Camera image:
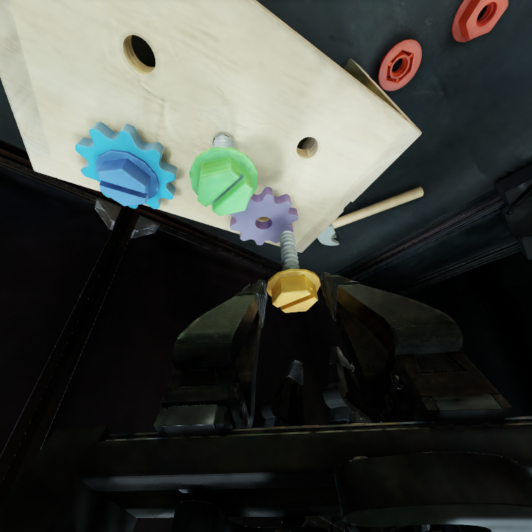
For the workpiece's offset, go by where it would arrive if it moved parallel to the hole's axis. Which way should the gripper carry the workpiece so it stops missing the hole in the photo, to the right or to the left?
It should carry it to the left.

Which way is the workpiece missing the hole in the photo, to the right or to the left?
It's missing it to the right.

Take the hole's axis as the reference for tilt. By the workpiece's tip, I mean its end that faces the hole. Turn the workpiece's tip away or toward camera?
toward

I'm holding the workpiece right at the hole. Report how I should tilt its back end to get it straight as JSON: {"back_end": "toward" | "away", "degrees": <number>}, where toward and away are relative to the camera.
{"back_end": "away", "degrees": 5.8}

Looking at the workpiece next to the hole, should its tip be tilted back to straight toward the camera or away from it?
Its tip should be tilted back toward the camera.

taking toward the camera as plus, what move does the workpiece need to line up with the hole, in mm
+4.8 mm

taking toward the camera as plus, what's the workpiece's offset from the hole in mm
-4.8 mm

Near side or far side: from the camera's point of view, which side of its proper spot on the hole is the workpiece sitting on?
Far side
